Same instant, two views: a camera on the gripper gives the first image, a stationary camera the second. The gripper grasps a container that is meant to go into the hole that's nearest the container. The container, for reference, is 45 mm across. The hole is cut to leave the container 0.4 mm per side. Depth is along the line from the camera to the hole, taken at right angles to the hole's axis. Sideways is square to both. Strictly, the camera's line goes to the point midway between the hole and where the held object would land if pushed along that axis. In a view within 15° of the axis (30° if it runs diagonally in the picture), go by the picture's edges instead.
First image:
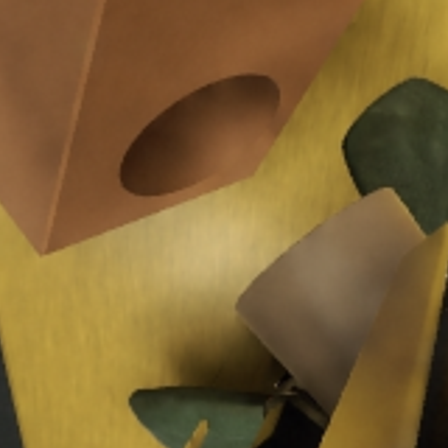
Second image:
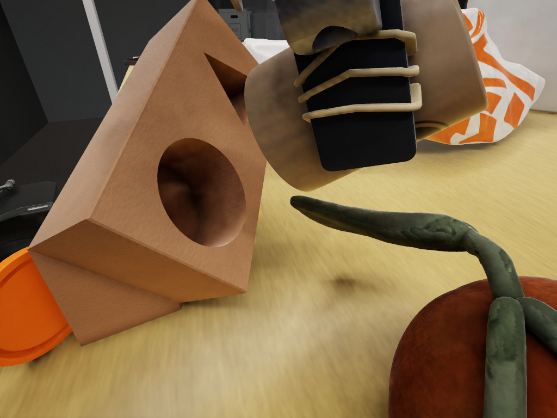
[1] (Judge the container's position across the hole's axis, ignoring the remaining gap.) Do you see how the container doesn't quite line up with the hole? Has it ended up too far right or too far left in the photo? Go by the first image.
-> It's ended up too far right.
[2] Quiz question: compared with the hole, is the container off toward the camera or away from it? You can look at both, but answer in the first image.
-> Toward it
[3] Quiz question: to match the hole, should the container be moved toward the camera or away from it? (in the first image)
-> Away from it
